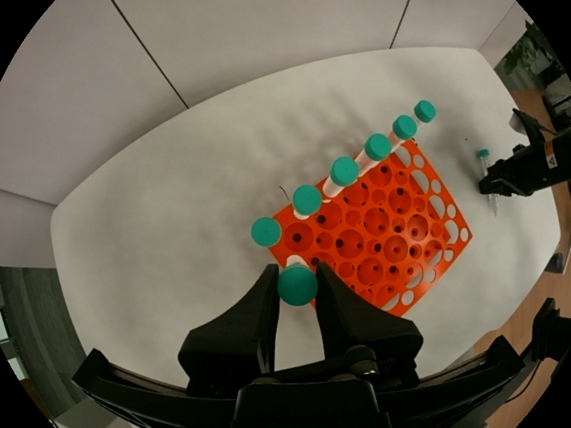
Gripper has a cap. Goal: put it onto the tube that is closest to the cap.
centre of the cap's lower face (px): (297, 283)
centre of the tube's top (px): (298, 273)
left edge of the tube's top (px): (285, 273)
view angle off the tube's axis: 9°
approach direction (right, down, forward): [0.02, 0.12, 0.99]
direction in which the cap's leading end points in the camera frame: [0.03, 0.11, 0.99]
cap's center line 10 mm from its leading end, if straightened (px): (297, 287)
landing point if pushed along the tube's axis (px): (295, 274)
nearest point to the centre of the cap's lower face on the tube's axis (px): (300, 282)
